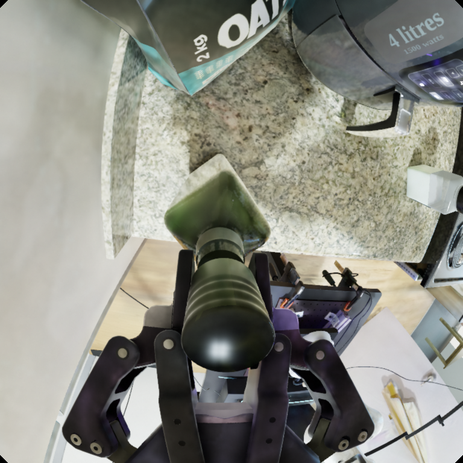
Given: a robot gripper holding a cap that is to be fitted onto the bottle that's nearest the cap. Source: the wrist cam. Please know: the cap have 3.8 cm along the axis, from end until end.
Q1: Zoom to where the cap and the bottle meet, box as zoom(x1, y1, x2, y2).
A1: zoom(80, 180, 280, 380)
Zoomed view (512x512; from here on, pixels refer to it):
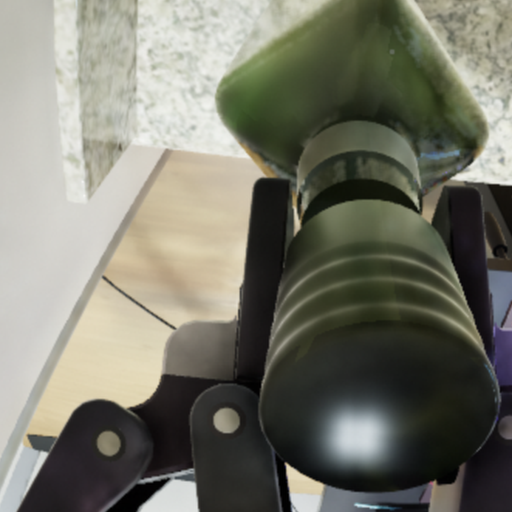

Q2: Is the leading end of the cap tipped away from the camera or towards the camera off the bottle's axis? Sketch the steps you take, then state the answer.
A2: If it were straight, the cap would be seen about 38° from end-on
It's seen about 30° from end-on
Its tail end leans 38 - 30 = 8° towards the camera, so its leading end points away from the camera
Final answer: away

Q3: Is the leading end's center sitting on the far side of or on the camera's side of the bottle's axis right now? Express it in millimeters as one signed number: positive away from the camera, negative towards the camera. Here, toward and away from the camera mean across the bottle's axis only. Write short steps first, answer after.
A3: Leading end at [367, 277], bottle at [361, 232]
Gap along the axis ≈ 23.6 mm
Pushed straight on, it lands at [362, 209]
Its miss has a component of 22.7 px towards the camera
Scale that way ≈ 3.83 px/mm
Offset = 22.7 / 3.83 = 5.9 mm
Final answer: -5.9
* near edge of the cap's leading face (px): [361, 199]
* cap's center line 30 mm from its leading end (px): [377, 383]
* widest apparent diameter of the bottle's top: 123 px
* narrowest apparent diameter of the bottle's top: 101 px
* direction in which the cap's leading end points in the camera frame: [-0.08, -0.26, 0.96]
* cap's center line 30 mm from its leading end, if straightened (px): [377, 406]
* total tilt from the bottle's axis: 9 degrees
